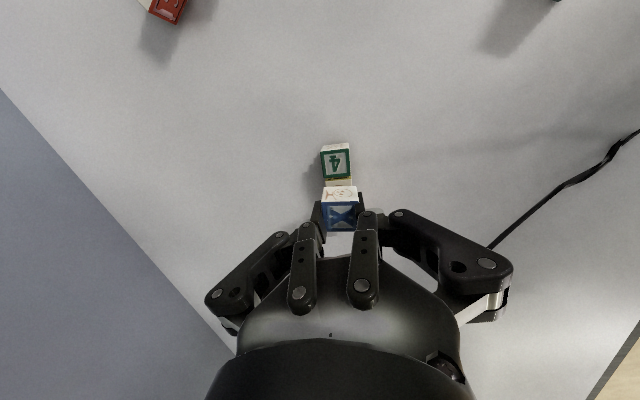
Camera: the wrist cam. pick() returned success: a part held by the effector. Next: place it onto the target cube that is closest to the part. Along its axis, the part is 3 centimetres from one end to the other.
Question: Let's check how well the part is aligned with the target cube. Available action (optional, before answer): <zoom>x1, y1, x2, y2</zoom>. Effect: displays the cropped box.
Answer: <zoom>290, 160, 390, 260</zoom>
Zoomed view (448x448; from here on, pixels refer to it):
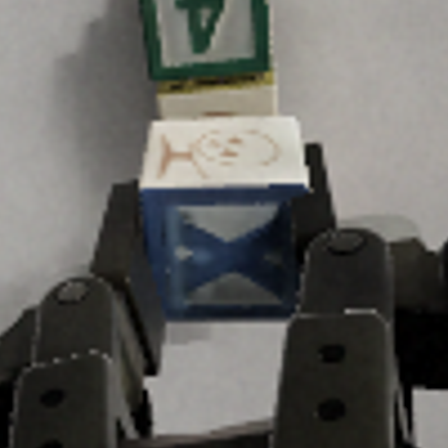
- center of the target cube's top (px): (217,118)
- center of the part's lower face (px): (225,180)
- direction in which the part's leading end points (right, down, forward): [0.10, -0.46, 0.88]
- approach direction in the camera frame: [0.11, -0.45, 0.89]
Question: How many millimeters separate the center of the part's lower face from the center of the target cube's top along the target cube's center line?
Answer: Can't tell exactly from this far: probably 21 to 43 mm. A closer look would settle it.
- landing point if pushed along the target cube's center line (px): (227,119)
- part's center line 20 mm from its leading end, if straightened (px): (223,227)
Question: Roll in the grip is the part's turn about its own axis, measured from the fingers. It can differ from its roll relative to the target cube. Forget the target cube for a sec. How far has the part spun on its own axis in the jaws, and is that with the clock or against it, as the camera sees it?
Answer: 11 degrees with the clock
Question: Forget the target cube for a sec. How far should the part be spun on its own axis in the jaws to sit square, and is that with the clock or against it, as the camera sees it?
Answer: 11 degrees against the clock
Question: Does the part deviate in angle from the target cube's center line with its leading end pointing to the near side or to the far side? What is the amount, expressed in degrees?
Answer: 1 deg to the near side
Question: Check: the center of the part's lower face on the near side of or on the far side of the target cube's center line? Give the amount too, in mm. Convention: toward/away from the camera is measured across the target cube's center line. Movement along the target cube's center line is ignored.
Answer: 0.1 mm to the far side
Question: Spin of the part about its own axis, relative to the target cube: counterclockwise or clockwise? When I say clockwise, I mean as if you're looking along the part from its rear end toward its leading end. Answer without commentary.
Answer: clockwise
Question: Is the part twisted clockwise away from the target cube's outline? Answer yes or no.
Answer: Yes
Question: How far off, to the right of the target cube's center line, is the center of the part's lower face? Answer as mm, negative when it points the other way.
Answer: +2.4
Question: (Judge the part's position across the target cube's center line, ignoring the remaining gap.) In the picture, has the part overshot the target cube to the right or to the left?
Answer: It has overshot to the right.
